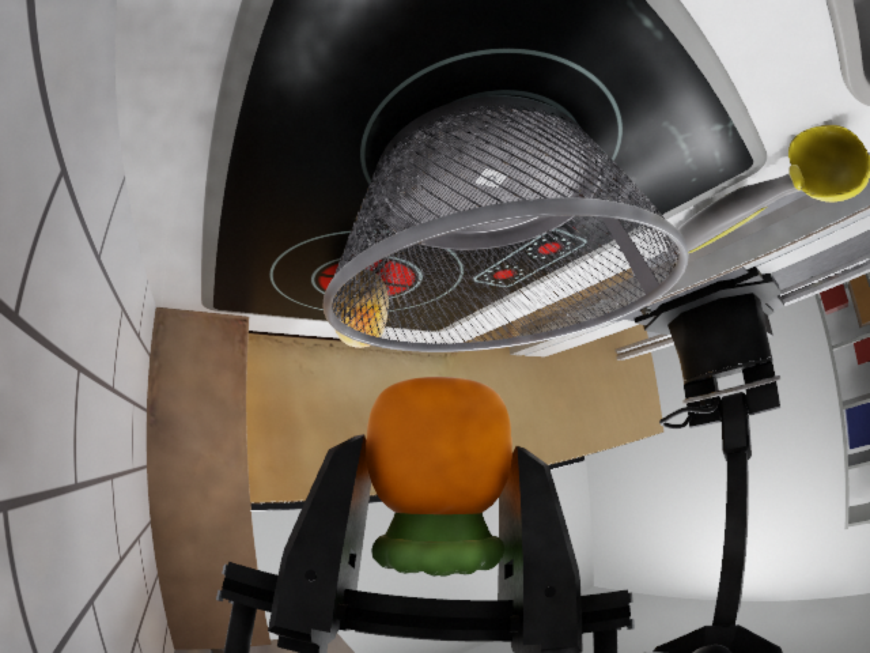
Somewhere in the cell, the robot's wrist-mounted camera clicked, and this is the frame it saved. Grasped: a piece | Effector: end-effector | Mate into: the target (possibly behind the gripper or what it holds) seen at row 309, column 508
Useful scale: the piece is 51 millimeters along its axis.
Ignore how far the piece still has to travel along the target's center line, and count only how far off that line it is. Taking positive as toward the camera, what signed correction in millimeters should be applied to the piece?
-15.2 mm
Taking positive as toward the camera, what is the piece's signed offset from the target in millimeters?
+15.2 mm
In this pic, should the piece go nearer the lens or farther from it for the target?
Farther
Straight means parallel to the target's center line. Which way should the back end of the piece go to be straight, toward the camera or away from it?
Away from the camera, by 10°.
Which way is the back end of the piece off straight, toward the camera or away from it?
Toward the camera, by 10°.
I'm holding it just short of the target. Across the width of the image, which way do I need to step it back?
To the right.
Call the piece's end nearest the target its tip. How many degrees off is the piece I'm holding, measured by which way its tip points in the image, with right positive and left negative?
4°
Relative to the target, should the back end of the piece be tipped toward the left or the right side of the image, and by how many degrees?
Toward the right side, 4 degrees
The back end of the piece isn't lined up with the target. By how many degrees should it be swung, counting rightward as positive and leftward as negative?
+4°
